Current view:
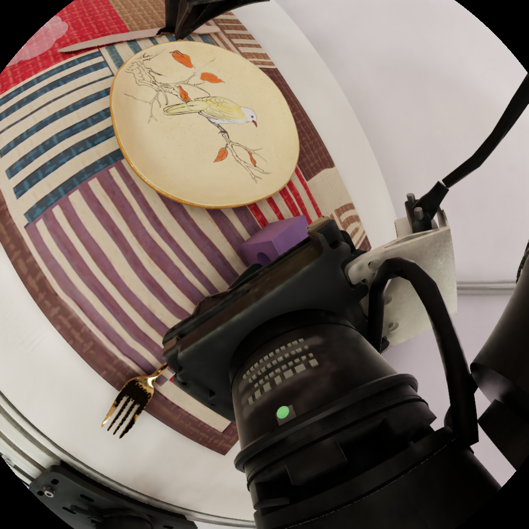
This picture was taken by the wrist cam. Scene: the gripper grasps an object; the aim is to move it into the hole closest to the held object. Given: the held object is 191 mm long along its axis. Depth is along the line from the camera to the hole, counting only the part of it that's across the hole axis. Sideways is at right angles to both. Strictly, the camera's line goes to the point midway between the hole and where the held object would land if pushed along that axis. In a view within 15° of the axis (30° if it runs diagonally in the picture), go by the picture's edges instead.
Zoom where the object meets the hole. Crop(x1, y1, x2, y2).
crop(200, 220, 300, 320)
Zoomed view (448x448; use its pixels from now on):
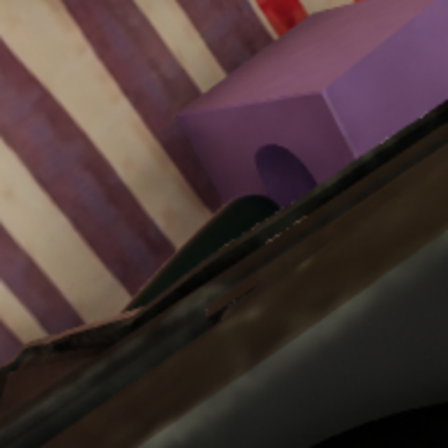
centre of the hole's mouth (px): [293, 190]
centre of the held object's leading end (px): [275, 206]
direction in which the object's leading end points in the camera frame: [0.61, -0.64, 0.46]
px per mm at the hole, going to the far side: 2.7
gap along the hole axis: 1.6 mm
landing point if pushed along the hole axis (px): [280, 202]
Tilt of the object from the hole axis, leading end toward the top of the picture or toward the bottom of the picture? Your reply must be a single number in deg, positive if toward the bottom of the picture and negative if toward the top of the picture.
-5
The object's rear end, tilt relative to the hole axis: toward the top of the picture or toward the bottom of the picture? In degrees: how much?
down, 5°
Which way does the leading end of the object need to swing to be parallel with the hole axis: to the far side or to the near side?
far side
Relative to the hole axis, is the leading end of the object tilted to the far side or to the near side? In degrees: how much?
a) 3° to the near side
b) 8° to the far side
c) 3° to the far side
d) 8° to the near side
a
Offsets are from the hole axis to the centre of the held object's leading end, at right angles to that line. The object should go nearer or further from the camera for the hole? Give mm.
Nearer, 6.7 mm.
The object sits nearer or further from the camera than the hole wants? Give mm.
Further, 6.7 mm.
